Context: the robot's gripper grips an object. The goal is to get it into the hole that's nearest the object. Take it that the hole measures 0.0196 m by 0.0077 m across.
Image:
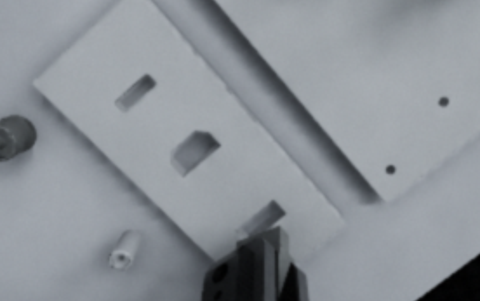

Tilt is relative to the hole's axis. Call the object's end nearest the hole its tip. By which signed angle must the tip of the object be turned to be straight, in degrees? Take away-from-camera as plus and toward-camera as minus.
+20°

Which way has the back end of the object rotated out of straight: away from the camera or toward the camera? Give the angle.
Away from the camera, 20°

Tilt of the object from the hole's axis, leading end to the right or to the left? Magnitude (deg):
6 degrees right

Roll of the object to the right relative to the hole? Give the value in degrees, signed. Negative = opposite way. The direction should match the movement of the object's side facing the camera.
10

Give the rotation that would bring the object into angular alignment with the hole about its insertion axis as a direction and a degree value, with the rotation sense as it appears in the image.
anticlockwise 10 deg

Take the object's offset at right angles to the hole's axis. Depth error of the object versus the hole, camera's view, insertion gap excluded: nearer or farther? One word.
farther

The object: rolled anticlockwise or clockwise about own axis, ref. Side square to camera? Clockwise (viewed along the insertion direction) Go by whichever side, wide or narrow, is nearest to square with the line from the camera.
anticlockwise
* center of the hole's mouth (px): x=260, y=222
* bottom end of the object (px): x=262, y=239
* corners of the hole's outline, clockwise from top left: x=234, y=231, x=273, y=199, x=286, y=213, x=247, y=245
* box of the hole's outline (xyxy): [234, 199, 286, 245]
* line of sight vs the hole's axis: 26 degrees
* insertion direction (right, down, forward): [-0.06, -0.27, 0.96]
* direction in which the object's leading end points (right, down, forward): [0.02, -0.59, 0.81]
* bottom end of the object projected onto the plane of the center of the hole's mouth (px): x=261, y=226
